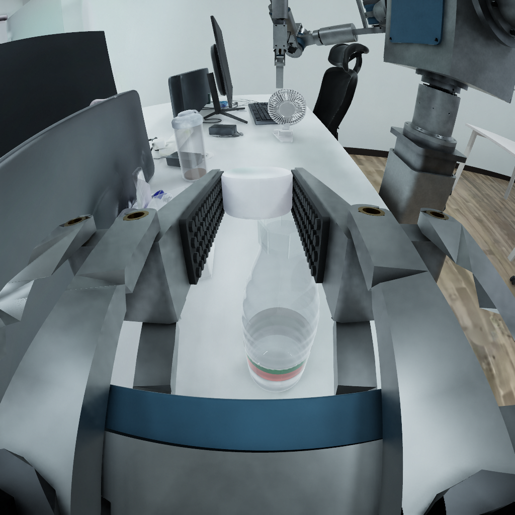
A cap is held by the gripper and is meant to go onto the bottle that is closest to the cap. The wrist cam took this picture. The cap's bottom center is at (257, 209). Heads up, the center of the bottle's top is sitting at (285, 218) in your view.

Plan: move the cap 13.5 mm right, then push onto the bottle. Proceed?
Not yet. Swing the cap's top 16° towards the camera, pivoting on its bottom. Then make that move, and slide it straight on.
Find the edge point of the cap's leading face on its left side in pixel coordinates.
(224, 209)
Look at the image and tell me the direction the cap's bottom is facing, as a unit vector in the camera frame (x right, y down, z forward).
[0.02, 0.88, 0.48]
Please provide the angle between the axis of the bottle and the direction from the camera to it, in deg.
54
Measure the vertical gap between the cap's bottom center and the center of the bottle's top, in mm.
5.8
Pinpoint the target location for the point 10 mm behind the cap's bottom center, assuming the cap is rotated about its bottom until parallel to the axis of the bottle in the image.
(257, 191)
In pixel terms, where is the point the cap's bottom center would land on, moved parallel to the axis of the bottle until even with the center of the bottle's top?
(258, 219)
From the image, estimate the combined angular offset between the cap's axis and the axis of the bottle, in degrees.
16
